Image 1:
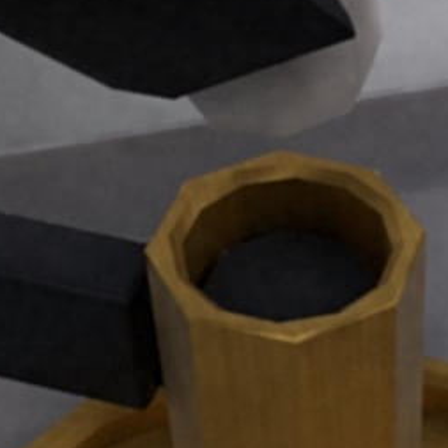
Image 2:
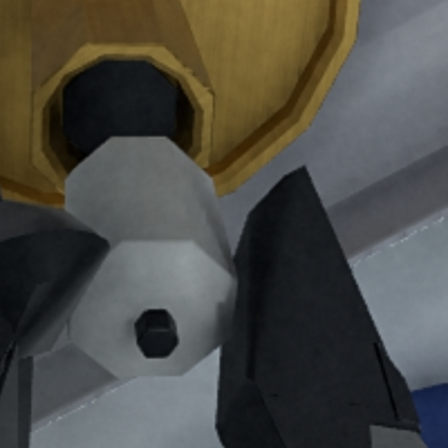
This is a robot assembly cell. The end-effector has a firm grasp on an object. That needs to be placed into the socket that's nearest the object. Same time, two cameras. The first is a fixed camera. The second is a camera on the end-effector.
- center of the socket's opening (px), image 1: (287, 238)
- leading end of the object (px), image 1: (278, 81)
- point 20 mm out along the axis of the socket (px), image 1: (276, 53)
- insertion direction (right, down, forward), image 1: [-0.02, 0.68, 0.74]
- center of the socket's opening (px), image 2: (122, 130)
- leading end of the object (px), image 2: (135, 191)
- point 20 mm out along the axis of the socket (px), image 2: (134, 202)
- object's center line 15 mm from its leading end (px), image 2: (147, 269)
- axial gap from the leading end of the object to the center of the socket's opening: 17.5 mm
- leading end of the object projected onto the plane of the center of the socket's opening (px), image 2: (125, 129)
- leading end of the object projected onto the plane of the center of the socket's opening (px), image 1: (287, 241)
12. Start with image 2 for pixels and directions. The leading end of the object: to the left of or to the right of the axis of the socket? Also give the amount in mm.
0.4 mm right
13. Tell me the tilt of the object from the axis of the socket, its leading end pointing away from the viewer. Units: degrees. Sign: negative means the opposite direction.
-4.9
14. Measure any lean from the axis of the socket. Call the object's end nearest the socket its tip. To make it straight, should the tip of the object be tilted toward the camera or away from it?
The tip should be tilted 4.9° away from the camera.
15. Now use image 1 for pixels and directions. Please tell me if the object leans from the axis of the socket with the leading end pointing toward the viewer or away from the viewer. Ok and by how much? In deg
1.7° toward
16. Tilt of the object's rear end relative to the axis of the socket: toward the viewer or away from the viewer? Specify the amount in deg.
1.7° away
